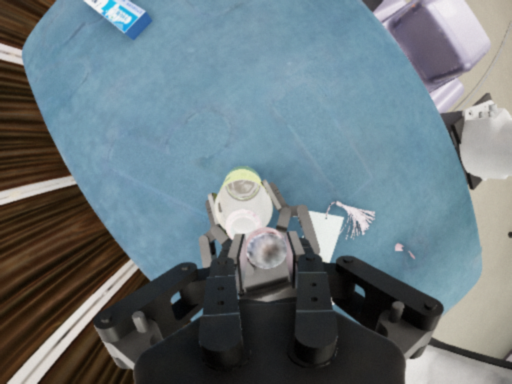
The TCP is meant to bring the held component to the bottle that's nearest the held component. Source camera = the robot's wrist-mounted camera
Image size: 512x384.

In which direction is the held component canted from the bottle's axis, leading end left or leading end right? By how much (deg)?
right, 1°
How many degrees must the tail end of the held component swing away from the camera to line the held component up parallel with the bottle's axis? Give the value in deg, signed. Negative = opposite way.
-1
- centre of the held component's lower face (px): (265, 246)
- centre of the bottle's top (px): (243, 230)
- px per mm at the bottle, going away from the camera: 1.1
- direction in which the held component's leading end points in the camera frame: [0.03, -0.20, 0.98]
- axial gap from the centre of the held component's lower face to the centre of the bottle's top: 30.1 mm
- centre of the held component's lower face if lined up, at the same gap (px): (241, 244)
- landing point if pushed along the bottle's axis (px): (264, 231)
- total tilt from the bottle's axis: 2°
